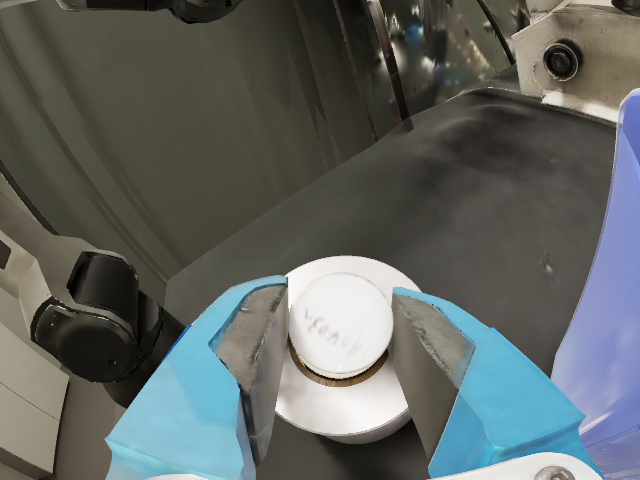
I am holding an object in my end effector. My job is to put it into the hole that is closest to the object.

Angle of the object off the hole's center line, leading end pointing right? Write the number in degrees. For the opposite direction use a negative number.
-4
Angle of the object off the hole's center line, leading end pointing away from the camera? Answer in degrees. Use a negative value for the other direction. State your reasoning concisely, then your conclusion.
If it were straight, the object would be seen about 21° from end-on
It's seen about 10° from end-on
Its tail end leans 21 - 10 = 11° closer to the camera, so its leading end points farther from the camera
Answer: 11
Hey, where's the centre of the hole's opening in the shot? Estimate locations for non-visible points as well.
[339, 336]
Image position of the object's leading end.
[339, 331]
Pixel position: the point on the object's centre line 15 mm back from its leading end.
[340, 325]
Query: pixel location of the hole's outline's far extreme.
[329, 296]
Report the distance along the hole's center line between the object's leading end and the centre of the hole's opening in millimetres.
4.9 mm
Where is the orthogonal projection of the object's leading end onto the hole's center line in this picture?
[338, 332]
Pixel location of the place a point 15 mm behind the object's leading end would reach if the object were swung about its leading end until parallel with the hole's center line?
[336, 318]
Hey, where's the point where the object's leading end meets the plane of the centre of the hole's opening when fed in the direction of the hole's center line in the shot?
[340, 335]
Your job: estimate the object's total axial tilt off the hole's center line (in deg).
12
